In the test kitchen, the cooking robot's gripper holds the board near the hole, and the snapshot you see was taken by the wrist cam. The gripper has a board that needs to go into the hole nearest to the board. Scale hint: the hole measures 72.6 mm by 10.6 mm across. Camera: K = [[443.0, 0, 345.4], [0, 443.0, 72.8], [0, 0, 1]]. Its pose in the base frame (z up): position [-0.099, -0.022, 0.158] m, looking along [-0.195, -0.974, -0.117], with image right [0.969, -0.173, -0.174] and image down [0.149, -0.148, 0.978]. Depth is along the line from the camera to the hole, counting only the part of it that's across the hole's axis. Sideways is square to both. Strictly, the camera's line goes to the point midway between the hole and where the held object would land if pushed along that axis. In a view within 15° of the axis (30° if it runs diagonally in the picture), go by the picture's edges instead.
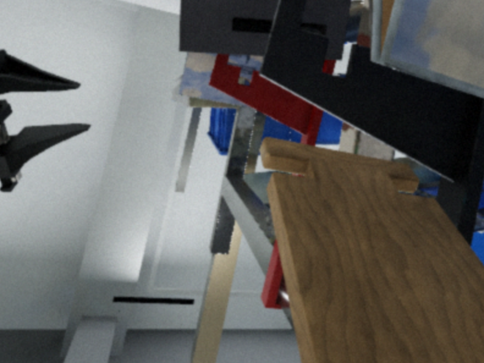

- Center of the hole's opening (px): (280, 27)
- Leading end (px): (338, 157)
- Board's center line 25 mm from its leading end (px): (355, 192)
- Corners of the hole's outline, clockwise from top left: (232, 17), (327, 24), (325, 37), (231, 30)
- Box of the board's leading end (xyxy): [258, 135, 408, 176]
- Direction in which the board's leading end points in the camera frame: [-0.28, -0.36, 0.89]
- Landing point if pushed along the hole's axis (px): (281, 40)
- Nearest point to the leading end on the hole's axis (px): (339, 137)

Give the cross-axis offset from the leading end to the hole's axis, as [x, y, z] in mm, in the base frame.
[-0.3, 4.9, -8.8]

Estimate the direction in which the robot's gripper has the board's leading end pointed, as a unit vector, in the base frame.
[-0.50, -0.76, -0.41]

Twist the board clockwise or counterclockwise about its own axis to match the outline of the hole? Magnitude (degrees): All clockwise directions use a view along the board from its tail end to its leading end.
12° counterclockwise

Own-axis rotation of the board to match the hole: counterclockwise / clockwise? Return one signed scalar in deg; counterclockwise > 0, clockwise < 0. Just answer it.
12

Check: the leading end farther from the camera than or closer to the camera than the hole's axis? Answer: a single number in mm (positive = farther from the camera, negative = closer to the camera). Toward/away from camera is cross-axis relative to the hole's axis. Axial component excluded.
9

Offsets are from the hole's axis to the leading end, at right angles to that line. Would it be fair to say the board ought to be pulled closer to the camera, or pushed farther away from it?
pulled
